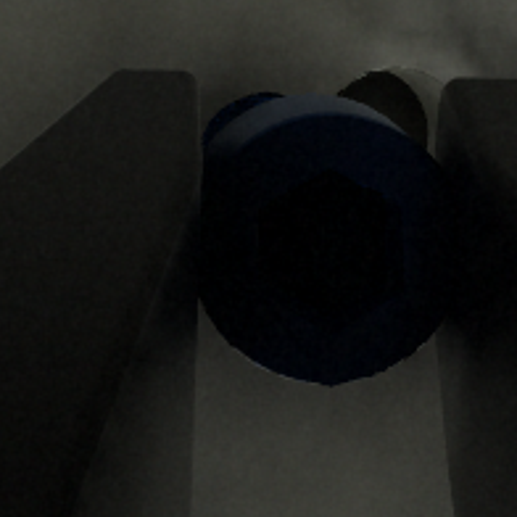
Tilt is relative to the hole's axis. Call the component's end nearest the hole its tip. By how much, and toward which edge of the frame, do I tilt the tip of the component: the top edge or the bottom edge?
5° toward the bottom edge

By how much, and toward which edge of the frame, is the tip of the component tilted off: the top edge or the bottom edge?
5° toward the top edge

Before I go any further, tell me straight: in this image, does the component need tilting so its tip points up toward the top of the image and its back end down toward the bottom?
No

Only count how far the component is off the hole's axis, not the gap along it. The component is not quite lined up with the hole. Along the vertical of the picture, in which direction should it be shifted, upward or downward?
Upward

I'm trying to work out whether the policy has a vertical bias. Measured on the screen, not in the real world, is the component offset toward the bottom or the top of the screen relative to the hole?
Bottom

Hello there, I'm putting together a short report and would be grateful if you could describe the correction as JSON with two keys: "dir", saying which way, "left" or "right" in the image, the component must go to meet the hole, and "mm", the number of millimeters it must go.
{"dir": "right", "mm": 7.9}

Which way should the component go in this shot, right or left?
It should go right.
